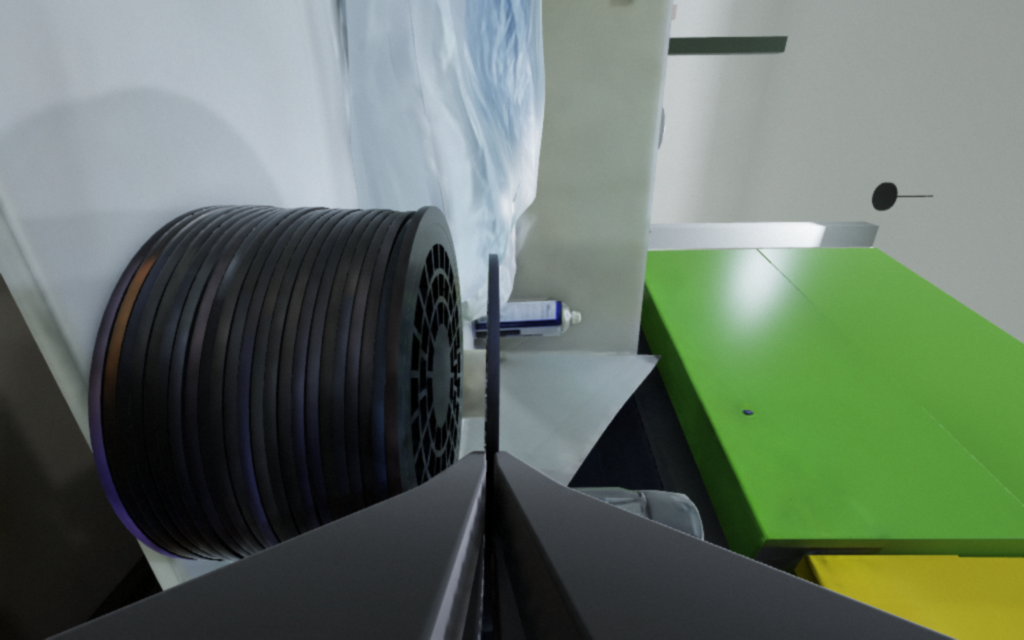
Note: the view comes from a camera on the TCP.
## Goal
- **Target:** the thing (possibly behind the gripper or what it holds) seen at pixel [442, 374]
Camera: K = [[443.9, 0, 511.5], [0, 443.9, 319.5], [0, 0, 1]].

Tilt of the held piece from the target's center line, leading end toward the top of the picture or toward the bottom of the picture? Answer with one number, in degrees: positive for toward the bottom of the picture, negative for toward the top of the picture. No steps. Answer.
-1
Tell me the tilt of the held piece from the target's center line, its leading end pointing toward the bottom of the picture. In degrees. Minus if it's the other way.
-1
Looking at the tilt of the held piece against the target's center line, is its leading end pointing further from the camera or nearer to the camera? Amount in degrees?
Nearer, 5 degrees
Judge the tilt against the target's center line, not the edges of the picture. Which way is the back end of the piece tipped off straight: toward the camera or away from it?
The back end is tipped away from the camera.
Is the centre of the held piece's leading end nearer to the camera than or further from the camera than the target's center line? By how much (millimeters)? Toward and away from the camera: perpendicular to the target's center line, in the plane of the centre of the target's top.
Nearer, 2 mm
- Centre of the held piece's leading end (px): [485, 424]
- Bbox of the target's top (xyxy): [397, 205, 463, 561]
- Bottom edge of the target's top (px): [438, 552]
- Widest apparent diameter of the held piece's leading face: 378 px
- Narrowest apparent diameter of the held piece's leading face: 6 px
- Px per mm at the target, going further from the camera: 0.6
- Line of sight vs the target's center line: 80 degrees
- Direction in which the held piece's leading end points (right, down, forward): [-1.00, -0.02, -0.06]
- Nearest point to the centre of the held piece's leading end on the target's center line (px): [485, 374]
